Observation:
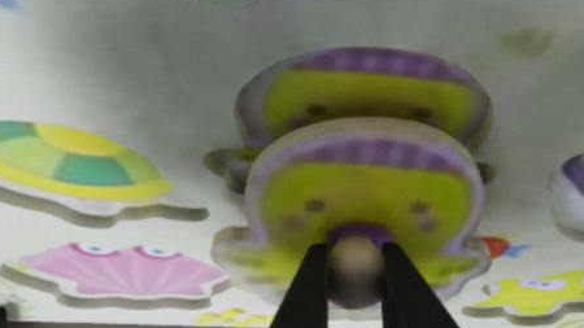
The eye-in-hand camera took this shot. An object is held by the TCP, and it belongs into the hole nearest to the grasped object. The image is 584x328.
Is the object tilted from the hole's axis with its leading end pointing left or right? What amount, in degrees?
left, 1°
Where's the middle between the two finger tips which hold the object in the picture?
(354, 266)
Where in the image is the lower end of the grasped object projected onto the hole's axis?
(358, 195)
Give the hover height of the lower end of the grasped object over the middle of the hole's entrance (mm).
9.4 mm
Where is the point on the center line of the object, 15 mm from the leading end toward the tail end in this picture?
(361, 293)
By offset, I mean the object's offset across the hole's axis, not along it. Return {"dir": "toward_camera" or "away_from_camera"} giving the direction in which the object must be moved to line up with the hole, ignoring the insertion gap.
{"dir": "toward_camera"}
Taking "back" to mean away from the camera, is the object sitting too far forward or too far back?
too far back
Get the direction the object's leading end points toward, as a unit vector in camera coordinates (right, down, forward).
[-0.03, -0.57, 0.82]
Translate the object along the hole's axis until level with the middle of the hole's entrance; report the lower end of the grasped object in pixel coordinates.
(355, 187)
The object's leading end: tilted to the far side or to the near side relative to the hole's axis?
far side
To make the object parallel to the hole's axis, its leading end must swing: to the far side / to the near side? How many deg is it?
near side, 13°
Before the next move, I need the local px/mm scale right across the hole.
5.0
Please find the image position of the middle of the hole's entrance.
(357, 152)
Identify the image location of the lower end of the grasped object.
(357, 227)
